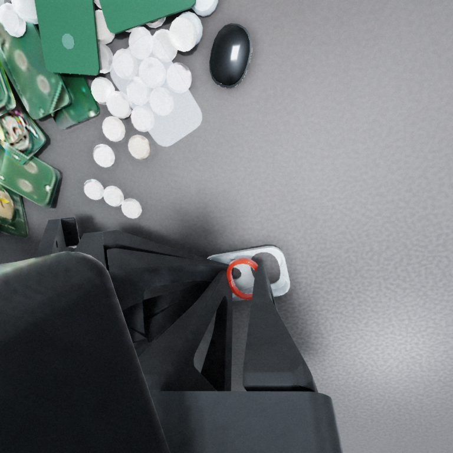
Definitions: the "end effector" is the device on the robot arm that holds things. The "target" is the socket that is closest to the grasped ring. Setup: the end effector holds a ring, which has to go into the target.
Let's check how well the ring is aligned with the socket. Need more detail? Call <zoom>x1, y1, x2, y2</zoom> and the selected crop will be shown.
<zoom>170, 190, 330, 350</zoom>
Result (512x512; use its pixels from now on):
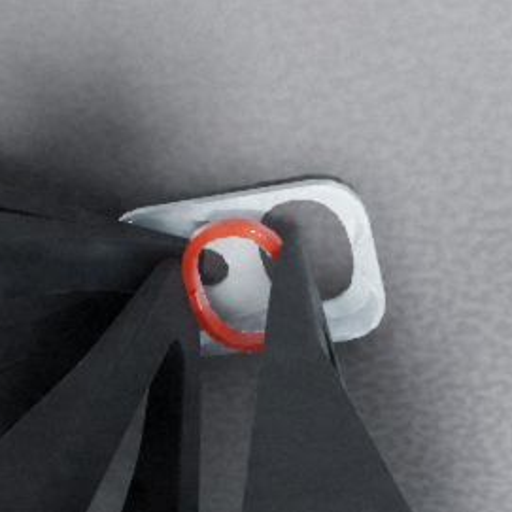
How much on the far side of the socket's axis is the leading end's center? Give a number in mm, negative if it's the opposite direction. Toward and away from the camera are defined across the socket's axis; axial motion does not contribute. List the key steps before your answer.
Leading end at (243, 280), socket at (243, 276)
Gap along the axis ≈ 4.7 mm
Pushed straight in, it lands at (245, 267)
Its miss has a component of 9.2 px toward the camera
Scale that way ≈ 4.18 px/mm
Offset = 9.2 / 4.18 = 2.2 mm
Final answer: -2.2
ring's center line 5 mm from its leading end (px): (239, 295)
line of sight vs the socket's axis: 34°
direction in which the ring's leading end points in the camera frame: [0.21, -0.36, 0.91]
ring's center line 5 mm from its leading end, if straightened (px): (240, 295)
